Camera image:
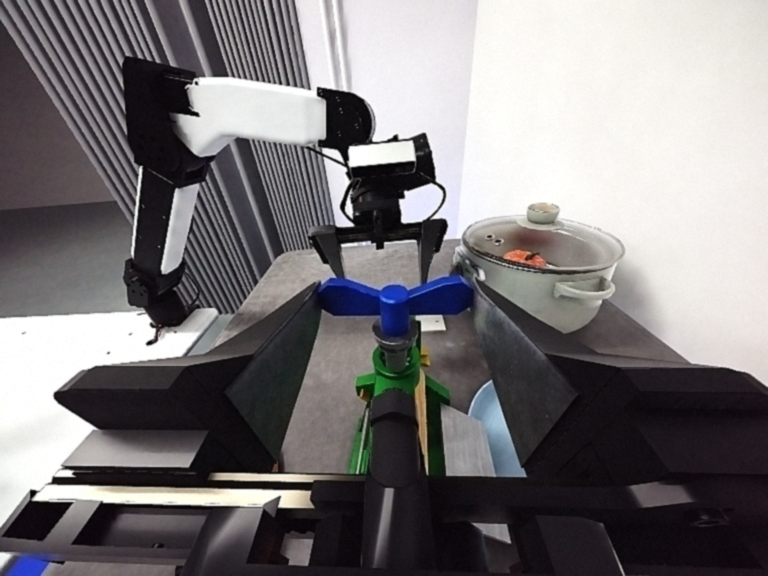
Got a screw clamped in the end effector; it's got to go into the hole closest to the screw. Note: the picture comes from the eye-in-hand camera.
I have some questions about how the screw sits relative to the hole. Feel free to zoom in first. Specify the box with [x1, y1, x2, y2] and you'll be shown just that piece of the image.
[320, 300, 450, 430]
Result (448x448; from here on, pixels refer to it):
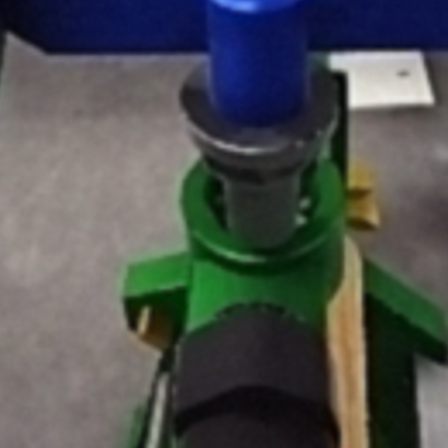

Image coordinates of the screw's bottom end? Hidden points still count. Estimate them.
(262, 224)

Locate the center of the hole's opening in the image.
(261, 191)

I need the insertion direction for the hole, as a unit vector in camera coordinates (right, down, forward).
[0.07, 0.84, 0.54]

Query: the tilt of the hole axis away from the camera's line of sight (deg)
42

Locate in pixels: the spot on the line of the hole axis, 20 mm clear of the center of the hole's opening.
(256, 109)

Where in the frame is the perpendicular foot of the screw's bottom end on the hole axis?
(261, 180)

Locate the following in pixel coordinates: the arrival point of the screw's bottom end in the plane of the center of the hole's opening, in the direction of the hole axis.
(263, 235)

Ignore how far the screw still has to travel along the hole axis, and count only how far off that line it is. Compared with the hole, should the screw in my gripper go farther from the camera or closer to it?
It should go farther from the camera.

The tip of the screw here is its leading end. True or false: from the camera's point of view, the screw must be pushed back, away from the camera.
True

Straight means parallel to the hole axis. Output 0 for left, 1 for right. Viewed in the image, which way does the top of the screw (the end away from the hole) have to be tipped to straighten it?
0

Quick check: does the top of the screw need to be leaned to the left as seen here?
Yes.
